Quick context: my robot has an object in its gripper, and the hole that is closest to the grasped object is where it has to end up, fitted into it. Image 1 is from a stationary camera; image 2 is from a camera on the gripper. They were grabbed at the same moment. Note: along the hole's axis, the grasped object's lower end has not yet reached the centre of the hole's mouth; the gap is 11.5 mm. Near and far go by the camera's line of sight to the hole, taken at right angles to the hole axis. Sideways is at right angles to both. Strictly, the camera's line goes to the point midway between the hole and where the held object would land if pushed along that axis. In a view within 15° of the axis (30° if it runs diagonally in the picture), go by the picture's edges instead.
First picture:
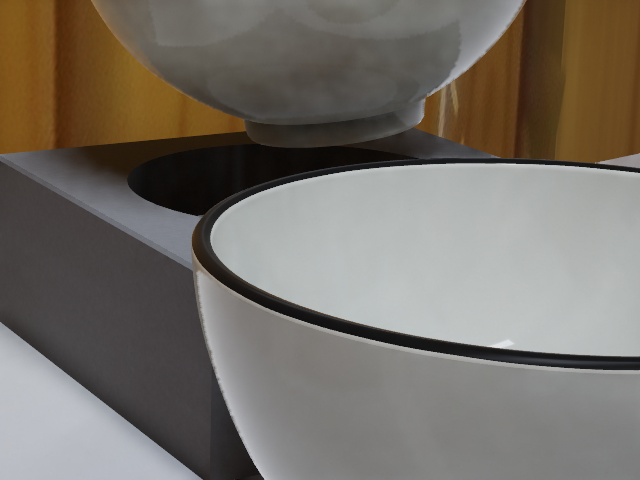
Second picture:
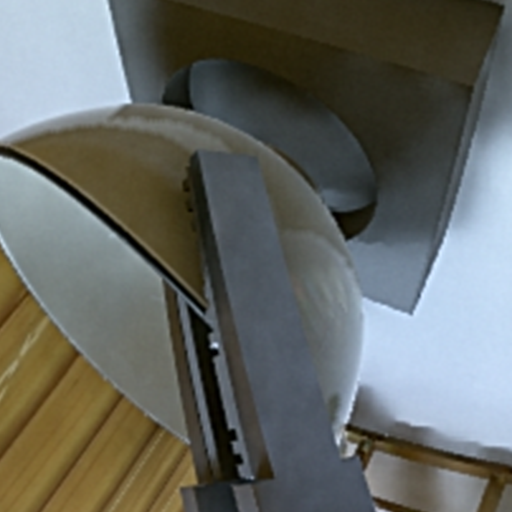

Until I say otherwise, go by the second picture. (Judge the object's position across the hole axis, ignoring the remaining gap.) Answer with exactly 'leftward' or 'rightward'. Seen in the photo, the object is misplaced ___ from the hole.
rightward
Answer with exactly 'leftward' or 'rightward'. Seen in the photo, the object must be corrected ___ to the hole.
leftward
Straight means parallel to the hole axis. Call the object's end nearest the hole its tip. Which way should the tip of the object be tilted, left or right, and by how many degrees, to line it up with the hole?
Left, 8 degrees
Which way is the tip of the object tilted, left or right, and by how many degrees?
Right, 8 degrees
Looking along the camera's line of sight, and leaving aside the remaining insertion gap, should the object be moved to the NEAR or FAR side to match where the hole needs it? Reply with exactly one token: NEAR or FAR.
FAR
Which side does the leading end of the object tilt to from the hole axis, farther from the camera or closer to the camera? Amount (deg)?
Farther, 1°
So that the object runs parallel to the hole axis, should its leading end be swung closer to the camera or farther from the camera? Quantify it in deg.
Closer, 1°
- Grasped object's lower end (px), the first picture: (336, 127)
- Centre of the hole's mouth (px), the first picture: (301, 181)
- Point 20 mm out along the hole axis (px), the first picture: (304, 95)
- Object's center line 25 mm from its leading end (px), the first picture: (324, 19)
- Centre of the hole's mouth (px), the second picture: (261, 162)
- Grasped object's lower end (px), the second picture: (271, 194)
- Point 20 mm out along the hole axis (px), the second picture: (229, 205)
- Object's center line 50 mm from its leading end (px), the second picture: (158, 306)
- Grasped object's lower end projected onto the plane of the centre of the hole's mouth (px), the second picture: (289, 169)
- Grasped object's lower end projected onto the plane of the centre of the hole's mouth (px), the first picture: (334, 175)
